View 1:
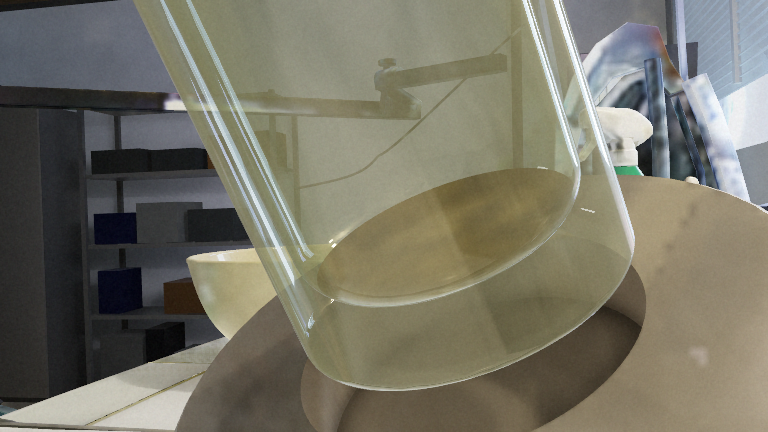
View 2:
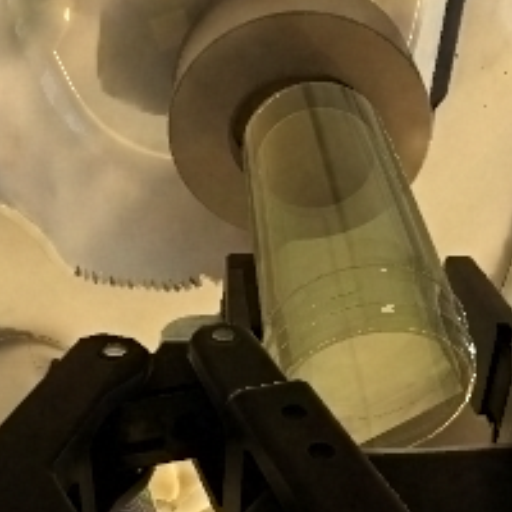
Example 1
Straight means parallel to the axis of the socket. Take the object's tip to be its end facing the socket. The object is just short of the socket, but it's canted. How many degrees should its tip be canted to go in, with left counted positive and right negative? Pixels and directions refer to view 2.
-4°
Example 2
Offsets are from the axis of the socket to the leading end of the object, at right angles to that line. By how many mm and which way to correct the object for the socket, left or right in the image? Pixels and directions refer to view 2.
4 mm left
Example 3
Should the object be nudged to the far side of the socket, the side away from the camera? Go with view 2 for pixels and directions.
No
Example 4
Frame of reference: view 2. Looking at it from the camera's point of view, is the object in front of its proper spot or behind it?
behind
